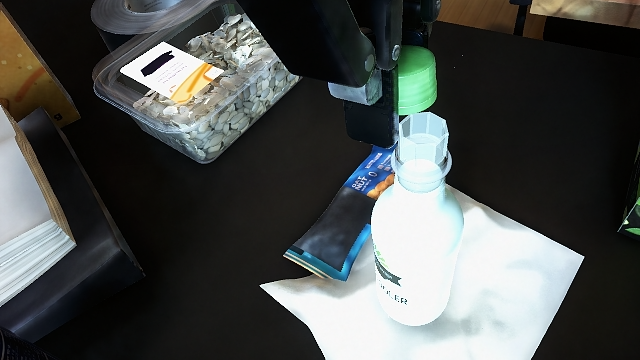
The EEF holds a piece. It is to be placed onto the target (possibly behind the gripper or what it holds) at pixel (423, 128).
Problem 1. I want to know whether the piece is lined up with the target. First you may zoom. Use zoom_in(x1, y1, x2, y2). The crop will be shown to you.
zoom_in(350, 30, 500, 180)
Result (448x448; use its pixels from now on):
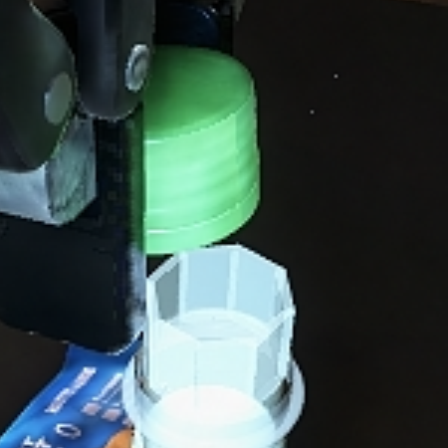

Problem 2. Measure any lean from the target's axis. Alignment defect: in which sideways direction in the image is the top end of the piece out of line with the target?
Left

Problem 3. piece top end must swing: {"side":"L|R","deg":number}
{"side":"R","deg":5}

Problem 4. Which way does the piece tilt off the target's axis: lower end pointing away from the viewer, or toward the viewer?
Toward

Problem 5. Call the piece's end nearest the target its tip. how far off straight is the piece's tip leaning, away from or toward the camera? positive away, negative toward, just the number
-9°

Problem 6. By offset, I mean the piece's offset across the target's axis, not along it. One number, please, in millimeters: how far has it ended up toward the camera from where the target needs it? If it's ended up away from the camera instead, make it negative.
-8.5 mm

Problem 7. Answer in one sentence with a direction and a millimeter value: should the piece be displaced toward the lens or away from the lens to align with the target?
It should be displaced 8.5 mm toward the lens.

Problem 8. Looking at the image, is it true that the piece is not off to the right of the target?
Yes

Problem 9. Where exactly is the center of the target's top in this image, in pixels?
(218, 295)

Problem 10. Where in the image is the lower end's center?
(161, 201)

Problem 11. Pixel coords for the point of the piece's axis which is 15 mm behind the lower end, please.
(154, 102)

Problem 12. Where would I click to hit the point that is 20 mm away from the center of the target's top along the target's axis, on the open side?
(225, 183)

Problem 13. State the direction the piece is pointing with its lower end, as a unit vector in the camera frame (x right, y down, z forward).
[0.18, 0.74, 0.65]

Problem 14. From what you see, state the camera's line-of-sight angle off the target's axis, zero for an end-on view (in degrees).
45 deg

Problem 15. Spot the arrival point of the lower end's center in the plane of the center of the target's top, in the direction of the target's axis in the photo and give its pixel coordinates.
(160, 251)

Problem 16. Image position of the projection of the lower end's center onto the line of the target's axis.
(221, 245)

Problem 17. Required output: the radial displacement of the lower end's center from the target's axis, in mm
11.7 mm
